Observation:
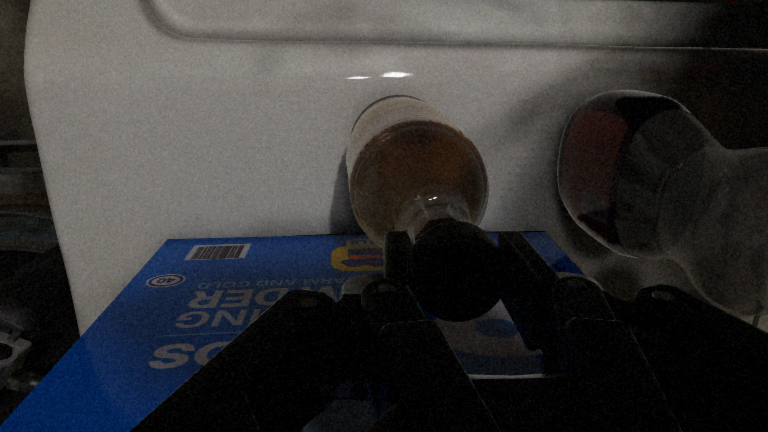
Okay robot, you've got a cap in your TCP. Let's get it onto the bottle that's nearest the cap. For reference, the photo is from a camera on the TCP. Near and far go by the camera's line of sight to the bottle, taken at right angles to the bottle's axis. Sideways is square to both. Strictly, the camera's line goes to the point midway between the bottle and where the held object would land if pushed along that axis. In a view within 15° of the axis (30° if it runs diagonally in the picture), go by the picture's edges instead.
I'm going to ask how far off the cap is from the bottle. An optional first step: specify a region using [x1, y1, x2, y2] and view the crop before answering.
[340, 170, 500, 330]
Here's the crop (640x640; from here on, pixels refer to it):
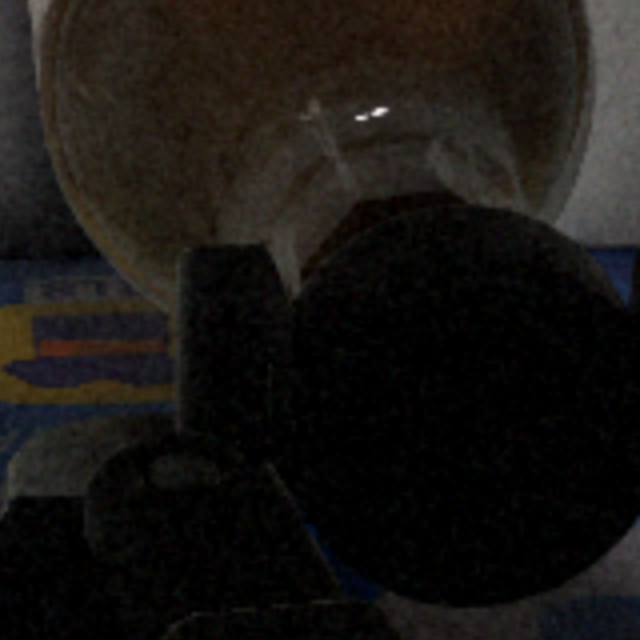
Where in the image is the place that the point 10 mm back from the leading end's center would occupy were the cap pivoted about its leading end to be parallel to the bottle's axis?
(476, 431)
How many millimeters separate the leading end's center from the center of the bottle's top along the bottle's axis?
21.4 mm
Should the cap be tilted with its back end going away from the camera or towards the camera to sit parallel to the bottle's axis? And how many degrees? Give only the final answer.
2° away
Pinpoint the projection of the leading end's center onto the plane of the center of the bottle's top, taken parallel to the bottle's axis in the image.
(407, 276)
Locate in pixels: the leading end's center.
(452, 375)
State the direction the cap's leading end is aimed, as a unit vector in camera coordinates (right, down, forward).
[-0.05, -0.32, 0.95]
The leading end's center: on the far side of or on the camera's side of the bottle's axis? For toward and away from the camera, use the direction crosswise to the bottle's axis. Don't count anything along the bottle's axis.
camera's side
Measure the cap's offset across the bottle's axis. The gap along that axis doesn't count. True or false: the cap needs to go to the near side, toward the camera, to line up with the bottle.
False
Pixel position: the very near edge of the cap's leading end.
(382, 218)
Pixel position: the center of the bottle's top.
(413, 297)
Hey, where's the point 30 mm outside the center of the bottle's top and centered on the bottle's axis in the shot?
(479, 447)
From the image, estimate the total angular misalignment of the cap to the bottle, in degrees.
2
